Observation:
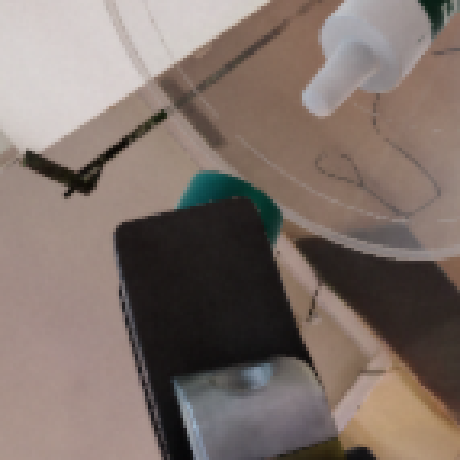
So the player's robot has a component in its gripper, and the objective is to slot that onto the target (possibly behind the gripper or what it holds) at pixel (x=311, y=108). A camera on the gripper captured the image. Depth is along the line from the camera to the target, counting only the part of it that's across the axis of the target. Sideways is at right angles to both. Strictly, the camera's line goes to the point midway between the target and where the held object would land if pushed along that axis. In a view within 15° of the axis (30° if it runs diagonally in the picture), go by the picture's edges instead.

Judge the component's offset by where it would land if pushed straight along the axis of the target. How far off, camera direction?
7 mm too far from the camera.
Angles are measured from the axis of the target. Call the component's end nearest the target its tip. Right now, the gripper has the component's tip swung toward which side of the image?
Left
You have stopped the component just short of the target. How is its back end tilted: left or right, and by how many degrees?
Right, 18°
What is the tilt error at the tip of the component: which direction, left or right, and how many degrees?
Left, 18°
